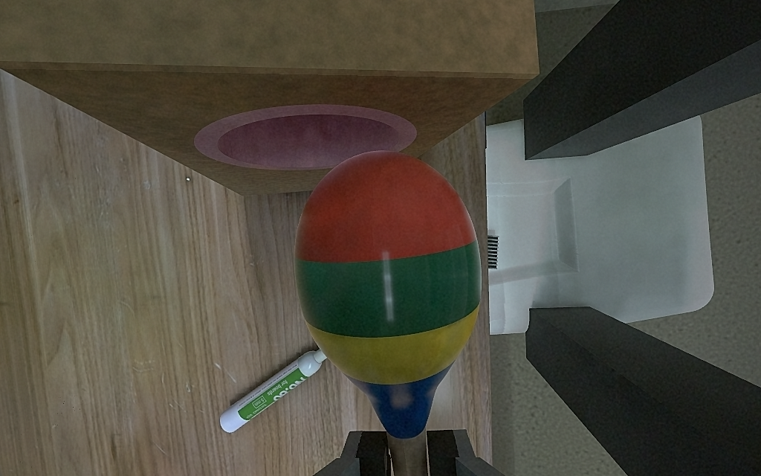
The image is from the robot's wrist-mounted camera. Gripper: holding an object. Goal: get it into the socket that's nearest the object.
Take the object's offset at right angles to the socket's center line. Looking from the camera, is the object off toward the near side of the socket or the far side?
Near side

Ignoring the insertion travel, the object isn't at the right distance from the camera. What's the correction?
Move it farther from the camera.

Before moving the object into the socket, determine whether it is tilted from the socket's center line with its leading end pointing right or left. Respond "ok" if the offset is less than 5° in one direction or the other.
ok

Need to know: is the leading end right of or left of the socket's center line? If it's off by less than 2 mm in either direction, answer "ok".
right

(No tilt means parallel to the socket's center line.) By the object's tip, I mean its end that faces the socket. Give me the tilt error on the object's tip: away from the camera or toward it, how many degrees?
Toward the camera, 6.1°

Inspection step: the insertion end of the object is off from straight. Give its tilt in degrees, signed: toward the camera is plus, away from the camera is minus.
6.1°

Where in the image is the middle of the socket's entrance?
[314, 148]

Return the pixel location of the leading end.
[373, 151]

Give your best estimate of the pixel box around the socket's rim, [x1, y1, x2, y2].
[217, 114, 399, 167]

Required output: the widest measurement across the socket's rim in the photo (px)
183 px

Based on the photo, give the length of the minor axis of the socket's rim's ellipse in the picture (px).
52 px

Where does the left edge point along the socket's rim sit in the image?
[225, 155]

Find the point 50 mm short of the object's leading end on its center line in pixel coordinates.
[392, 309]

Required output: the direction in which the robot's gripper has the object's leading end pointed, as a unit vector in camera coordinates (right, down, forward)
[-0.12, -0.98, -0.16]

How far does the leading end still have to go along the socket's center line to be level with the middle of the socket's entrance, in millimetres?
7.8 mm

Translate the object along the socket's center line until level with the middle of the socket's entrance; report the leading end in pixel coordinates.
[370, 125]

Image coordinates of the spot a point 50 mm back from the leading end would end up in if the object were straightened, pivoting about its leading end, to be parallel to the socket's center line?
[391, 315]

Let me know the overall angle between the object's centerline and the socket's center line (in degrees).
6.2°
